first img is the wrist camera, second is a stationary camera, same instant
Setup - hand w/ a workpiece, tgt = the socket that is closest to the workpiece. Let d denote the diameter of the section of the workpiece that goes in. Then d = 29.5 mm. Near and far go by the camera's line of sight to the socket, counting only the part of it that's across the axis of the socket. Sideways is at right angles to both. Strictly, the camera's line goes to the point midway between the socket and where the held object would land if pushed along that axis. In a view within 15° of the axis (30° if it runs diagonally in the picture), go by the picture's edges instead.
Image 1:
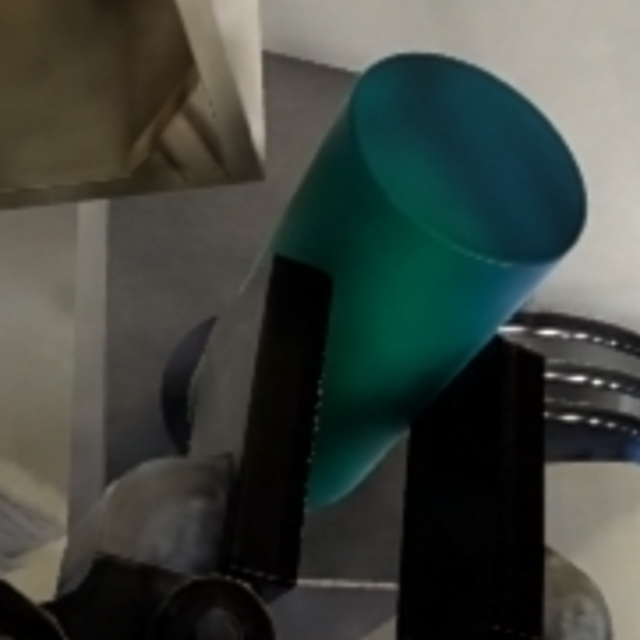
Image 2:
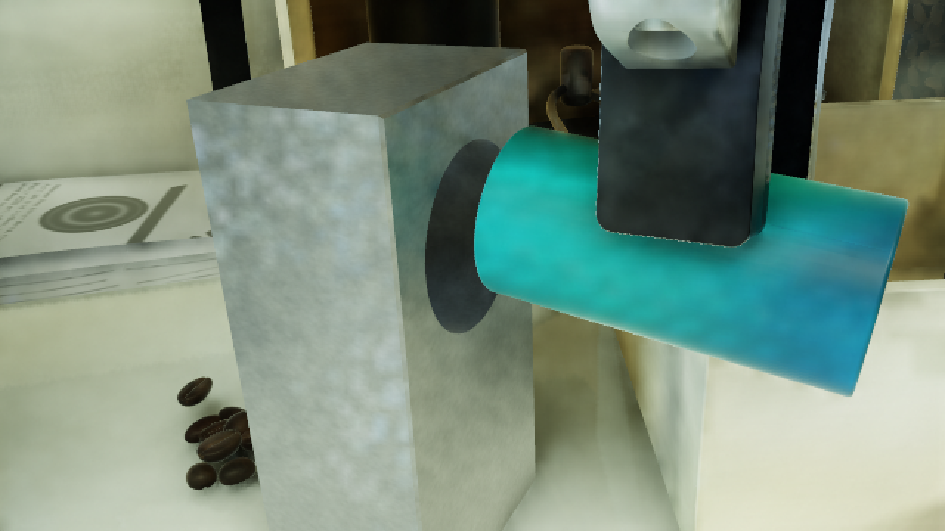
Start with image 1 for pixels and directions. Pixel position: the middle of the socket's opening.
(271, 407)
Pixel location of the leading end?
(282, 420)
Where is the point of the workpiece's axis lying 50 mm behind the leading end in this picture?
(436, 203)
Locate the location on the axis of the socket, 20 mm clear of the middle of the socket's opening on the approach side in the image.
(313, 347)
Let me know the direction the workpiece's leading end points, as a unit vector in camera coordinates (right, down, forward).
[-0.42, 0.46, 0.78]
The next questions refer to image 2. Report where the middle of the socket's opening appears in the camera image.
(473, 237)
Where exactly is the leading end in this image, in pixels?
(514, 209)
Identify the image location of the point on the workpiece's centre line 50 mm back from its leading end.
(816, 284)
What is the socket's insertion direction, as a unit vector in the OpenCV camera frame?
[-0.89, -0.15, 0.42]
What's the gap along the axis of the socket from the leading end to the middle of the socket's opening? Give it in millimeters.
7.6 mm
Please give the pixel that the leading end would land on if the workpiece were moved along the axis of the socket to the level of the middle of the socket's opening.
(474, 204)
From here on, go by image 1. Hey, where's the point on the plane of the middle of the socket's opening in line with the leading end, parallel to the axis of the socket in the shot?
(267, 440)
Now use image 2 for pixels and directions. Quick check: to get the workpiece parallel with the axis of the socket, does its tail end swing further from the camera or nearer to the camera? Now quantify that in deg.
further, 1°
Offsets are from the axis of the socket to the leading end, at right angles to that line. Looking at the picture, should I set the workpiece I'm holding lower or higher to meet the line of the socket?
lower
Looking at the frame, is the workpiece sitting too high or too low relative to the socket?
Too high
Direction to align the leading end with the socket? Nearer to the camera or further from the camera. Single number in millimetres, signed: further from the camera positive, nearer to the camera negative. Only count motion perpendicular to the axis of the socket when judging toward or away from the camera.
1.5
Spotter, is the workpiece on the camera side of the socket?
Yes
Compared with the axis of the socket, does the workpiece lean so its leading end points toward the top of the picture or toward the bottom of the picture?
up
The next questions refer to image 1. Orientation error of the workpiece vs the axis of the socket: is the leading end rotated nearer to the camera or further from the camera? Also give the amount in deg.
nearer, 6°
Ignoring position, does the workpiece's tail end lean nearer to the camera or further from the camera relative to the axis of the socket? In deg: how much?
further, 6°
